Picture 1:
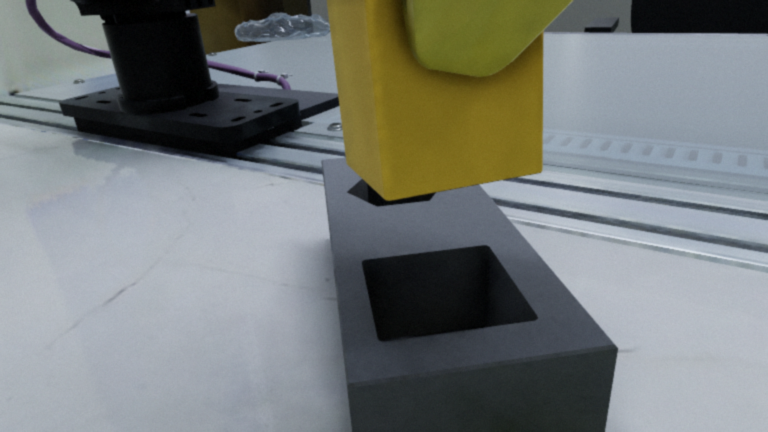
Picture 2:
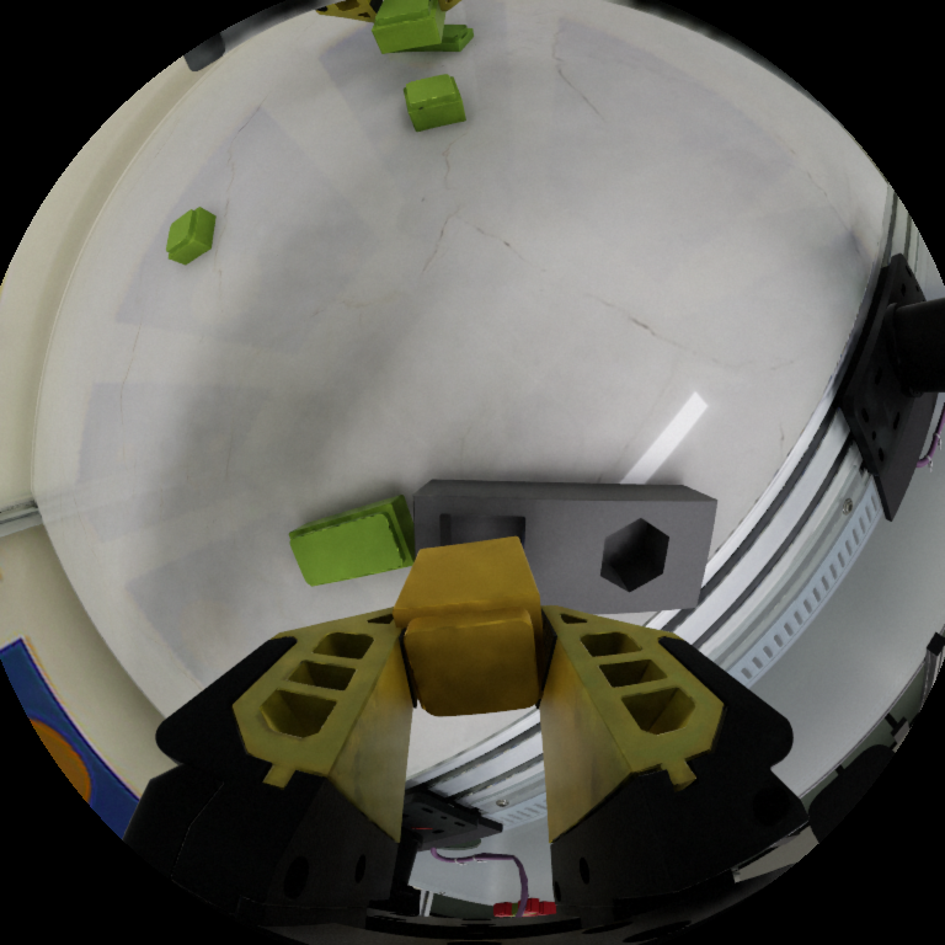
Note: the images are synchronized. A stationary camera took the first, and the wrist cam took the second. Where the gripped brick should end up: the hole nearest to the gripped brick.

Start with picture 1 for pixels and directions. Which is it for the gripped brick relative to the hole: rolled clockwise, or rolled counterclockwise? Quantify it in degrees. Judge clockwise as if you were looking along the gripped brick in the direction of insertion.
Counterclockwise, 9°
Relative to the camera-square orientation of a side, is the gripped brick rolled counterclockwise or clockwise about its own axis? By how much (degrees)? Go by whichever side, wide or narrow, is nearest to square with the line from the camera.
Counterclockwise, 21°
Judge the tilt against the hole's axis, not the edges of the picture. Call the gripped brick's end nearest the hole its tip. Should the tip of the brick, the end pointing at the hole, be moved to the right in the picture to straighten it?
No
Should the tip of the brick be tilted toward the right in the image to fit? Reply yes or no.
no
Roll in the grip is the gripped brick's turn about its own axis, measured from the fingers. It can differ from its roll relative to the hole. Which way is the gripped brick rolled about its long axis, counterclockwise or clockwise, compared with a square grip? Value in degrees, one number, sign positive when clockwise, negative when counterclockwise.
-10
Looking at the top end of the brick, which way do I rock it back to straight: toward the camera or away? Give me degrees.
Toward the camera, 5°
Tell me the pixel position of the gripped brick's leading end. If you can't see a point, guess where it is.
(435, 167)
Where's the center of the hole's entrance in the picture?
(440, 286)
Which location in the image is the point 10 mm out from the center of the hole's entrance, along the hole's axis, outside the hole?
(440, 249)
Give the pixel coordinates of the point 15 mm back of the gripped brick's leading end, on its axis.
(431, 95)
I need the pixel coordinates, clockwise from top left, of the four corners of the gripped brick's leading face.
(345, 164), (471, 143), (545, 172), (386, 202)
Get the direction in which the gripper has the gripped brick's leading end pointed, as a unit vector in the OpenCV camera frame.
[0.09, 0.94, 0.34]
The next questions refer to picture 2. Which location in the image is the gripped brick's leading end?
(475, 587)
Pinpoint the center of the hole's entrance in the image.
(481, 555)
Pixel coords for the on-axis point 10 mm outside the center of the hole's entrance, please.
(479, 565)
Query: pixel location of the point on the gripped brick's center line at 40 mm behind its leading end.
(474, 665)
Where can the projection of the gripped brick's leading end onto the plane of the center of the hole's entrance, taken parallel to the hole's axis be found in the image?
(482, 554)
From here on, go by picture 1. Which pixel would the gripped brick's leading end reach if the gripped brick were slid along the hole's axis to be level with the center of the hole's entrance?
(438, 286)
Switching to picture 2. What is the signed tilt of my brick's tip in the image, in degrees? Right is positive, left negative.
-5°
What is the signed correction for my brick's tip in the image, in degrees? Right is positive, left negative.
5°
